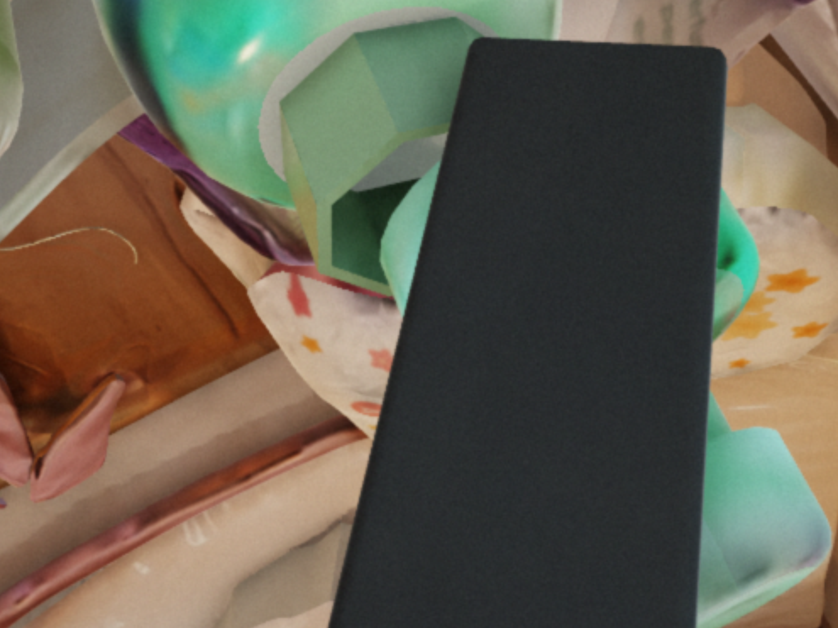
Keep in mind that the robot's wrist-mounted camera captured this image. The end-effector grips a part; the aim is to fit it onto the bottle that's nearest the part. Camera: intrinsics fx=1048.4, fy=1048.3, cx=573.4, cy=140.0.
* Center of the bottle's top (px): x=444, y=210
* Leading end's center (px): x=536, y=202
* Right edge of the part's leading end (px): x=683, y=132
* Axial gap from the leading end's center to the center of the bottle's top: 3.8 mm
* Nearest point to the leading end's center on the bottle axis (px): x=457, y=238
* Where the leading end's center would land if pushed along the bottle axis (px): x=522, y=175
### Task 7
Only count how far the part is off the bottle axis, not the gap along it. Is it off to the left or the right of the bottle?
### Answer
right
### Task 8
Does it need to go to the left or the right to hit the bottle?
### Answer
left
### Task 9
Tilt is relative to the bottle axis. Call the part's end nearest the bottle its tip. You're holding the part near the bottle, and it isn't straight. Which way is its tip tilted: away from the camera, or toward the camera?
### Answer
toward
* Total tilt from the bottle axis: 5 degrees
